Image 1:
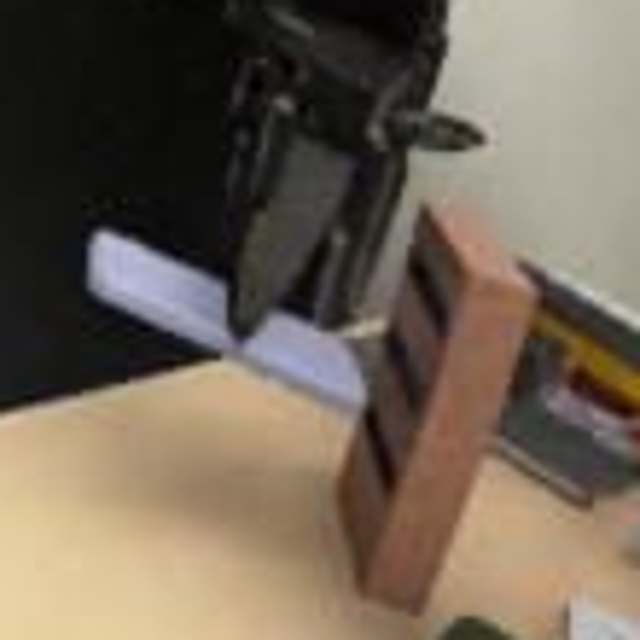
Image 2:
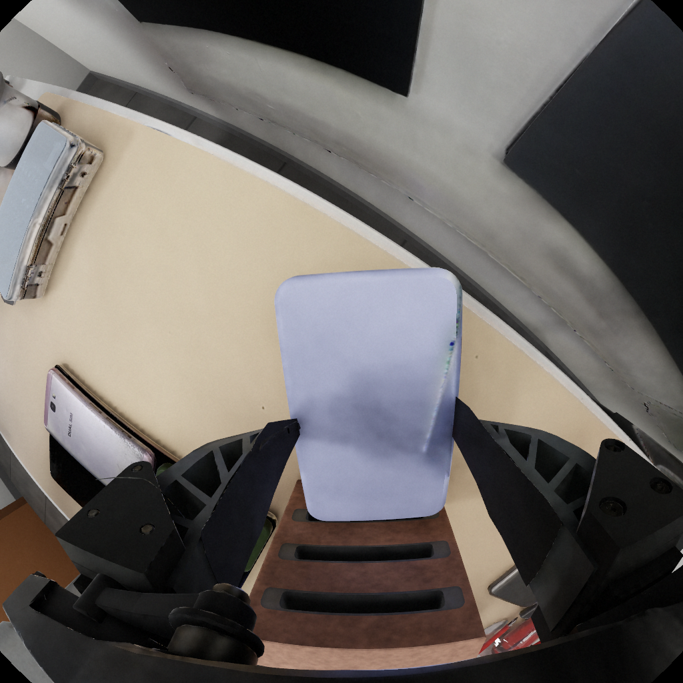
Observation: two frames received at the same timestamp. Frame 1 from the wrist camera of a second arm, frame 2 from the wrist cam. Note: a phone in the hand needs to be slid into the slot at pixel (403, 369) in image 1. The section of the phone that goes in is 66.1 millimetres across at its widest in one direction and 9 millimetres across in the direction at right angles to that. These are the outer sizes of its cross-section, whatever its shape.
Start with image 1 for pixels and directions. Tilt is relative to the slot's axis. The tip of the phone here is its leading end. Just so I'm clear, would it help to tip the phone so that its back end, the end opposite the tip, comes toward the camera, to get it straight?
No
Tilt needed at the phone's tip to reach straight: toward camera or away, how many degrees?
Toward, 3°
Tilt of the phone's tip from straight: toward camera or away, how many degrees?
Away, 3°
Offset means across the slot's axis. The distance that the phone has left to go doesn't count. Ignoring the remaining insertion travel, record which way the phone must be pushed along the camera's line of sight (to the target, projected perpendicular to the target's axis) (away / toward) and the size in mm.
Toward, 9.9 mm
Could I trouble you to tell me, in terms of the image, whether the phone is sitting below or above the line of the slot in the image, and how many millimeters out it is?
Below, 10.1 mm
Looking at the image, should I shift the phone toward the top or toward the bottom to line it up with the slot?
Shift it toward the top of the image.
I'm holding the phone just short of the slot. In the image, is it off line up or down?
down
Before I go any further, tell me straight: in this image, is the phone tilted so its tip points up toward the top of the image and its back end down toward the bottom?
No
